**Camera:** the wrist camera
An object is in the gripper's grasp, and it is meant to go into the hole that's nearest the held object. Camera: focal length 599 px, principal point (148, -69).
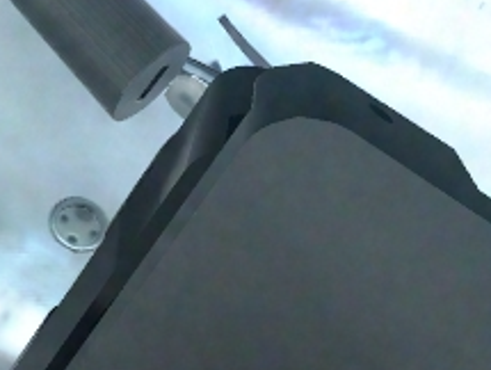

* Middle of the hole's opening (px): (153, 82)
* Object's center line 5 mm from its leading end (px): (186, 95)
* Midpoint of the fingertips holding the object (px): (277, 165)
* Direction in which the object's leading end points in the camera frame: [-0.76, -0.56, 0.34]
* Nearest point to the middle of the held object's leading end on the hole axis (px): (162, 92)
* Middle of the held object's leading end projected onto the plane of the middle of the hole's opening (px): (162, 73)

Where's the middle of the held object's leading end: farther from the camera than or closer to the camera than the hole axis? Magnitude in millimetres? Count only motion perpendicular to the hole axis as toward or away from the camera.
Hard to tell from this view: probably between 5.0 mm closer and 6.0 mm farther. A closer look or another angle would help.

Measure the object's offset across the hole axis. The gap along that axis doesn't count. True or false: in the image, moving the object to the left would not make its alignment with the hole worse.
True

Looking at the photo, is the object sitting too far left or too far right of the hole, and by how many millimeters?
Too far right, 3.6 mm

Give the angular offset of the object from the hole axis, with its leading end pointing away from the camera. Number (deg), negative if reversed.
-4
